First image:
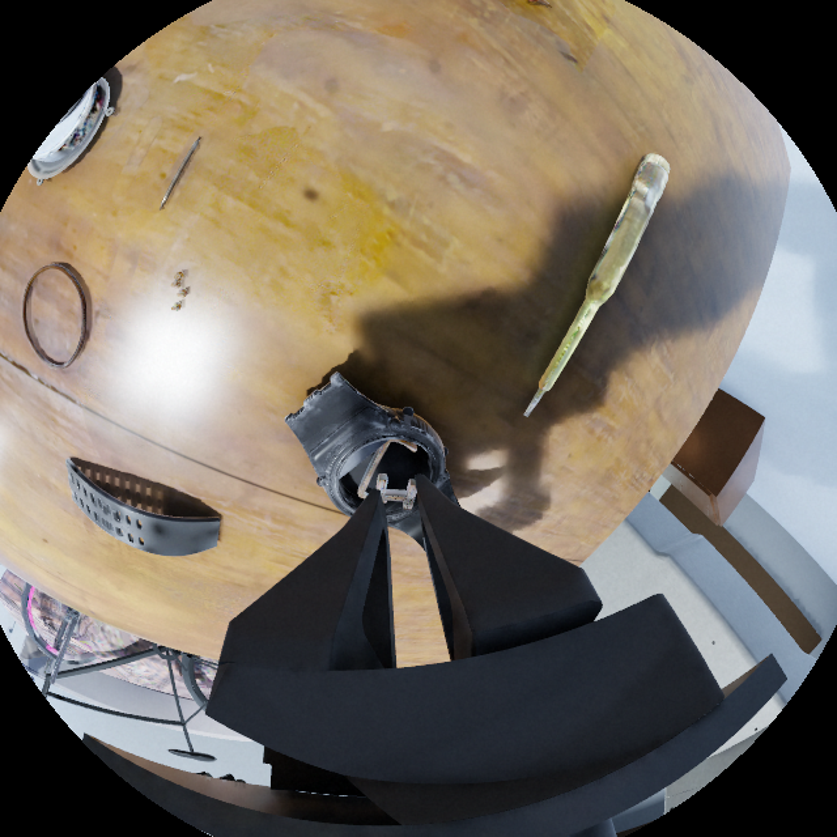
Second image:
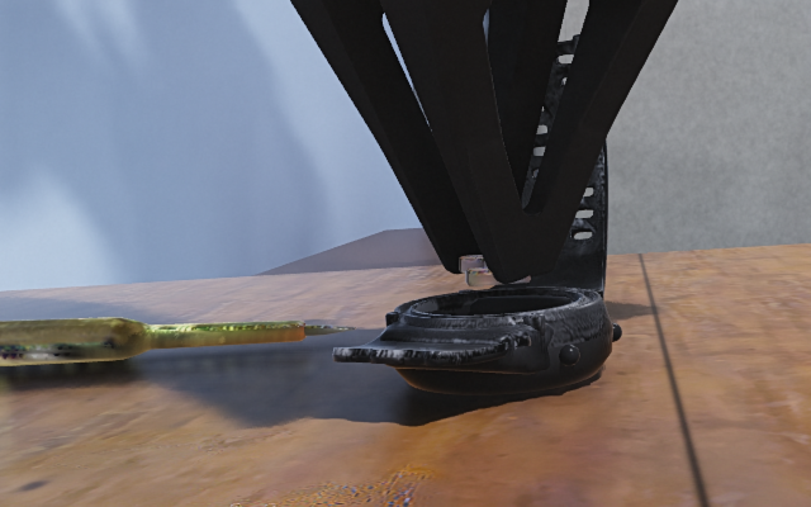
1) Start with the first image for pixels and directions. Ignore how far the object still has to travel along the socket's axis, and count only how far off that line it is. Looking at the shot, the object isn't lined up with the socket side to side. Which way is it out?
Right
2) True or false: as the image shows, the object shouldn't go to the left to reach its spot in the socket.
False
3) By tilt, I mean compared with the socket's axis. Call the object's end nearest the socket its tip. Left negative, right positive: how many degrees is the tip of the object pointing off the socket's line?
9°
